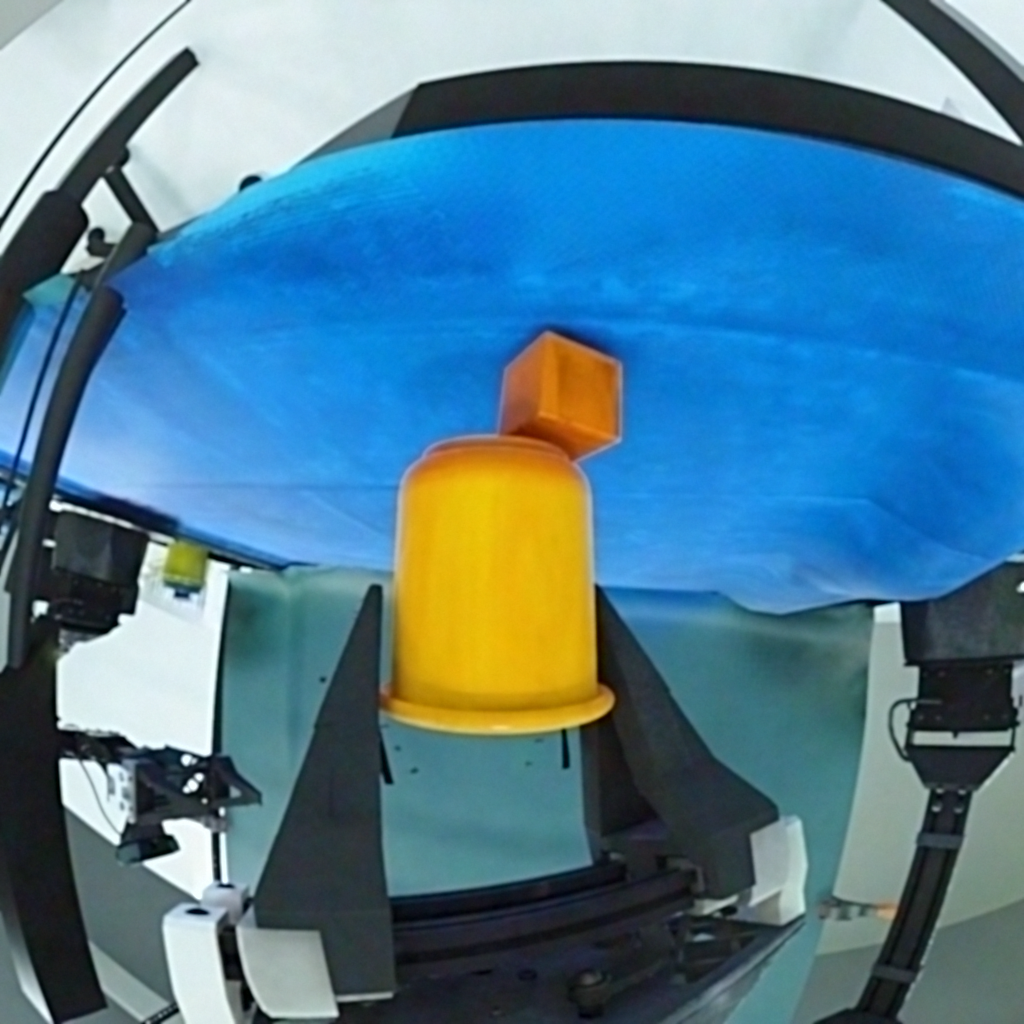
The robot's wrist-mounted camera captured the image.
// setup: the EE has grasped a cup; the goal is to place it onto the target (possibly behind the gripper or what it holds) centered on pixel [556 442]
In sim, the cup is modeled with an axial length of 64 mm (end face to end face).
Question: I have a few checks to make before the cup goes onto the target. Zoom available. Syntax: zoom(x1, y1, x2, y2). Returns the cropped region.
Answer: zoom(260, 310, 750, 800)
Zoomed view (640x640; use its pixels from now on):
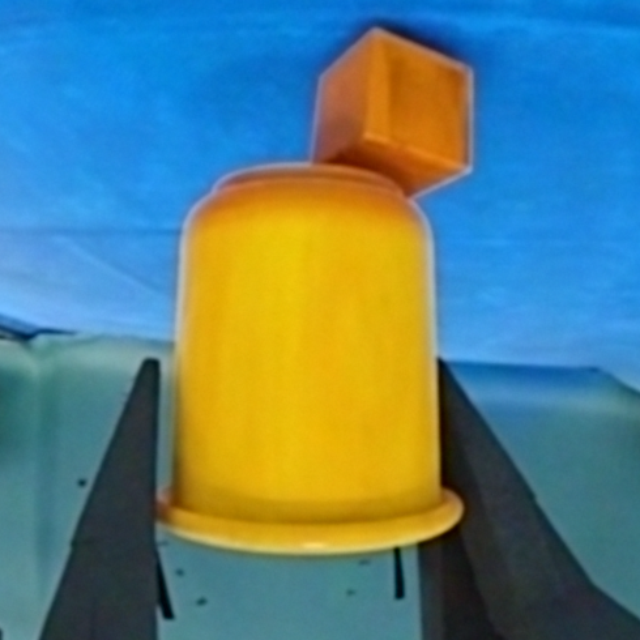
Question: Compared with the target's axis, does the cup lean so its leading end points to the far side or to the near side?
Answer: near side
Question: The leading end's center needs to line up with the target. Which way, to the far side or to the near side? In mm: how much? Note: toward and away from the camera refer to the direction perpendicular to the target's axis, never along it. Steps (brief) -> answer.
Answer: Leading end at (307, 193), target at (387, 173)
Gap along the axis ≈ 7.0 mm
Pushed straight on, it lands at (311, 162)
Its miss has a component of 4.0 px to the near side
Scale that way ≈ 1.88 px/mm
Offset = 4.0 / 1.88 = 2.1 mm
Answer: far side, 2.1 mm
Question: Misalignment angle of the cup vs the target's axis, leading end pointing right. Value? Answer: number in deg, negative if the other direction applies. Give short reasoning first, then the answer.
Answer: Leading end at (307, 193)
50 mm back along its center line: (305, 445)
If it were straight, that would be at (281, 445)
The difference has a component of 22.8 px right
At about 5.26 px/mm, that's 22.8 / 5.26 = 4.3 mm
Its back end leans asin(4.3 / 50) = 5° that way, so its leading end points left
Answer: -5
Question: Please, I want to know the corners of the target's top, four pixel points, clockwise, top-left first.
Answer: (306, 175), (364, 135), (473, 171), (405, 203)
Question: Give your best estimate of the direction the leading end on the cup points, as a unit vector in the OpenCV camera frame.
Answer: [0.01, -0.98, 0.17]
